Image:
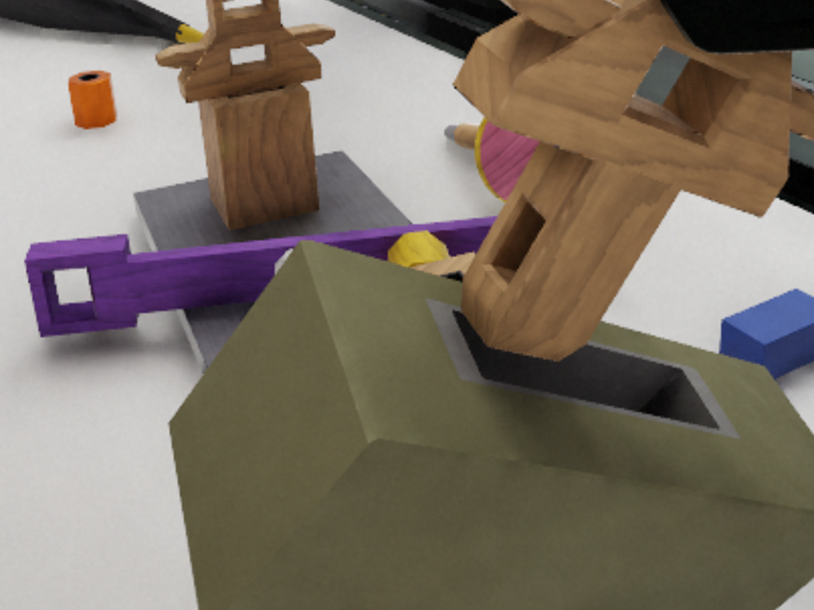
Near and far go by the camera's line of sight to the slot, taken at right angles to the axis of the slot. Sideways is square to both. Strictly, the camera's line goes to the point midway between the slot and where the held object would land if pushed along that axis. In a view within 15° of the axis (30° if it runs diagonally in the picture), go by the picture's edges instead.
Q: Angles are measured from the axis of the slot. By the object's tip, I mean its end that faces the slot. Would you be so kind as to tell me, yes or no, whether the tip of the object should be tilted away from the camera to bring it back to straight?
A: Yes
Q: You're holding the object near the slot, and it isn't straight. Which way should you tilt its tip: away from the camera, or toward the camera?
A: away
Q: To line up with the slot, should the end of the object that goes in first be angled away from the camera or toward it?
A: away
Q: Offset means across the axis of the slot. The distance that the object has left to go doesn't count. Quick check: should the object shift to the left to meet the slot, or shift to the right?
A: It should shift to the right.
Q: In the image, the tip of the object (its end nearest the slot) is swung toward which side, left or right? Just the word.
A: right
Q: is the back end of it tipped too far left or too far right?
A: left
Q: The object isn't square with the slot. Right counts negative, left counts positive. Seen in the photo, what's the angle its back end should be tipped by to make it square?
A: -9.9°
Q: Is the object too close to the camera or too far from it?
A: Too close
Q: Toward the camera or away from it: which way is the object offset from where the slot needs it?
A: Toward
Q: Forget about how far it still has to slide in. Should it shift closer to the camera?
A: No
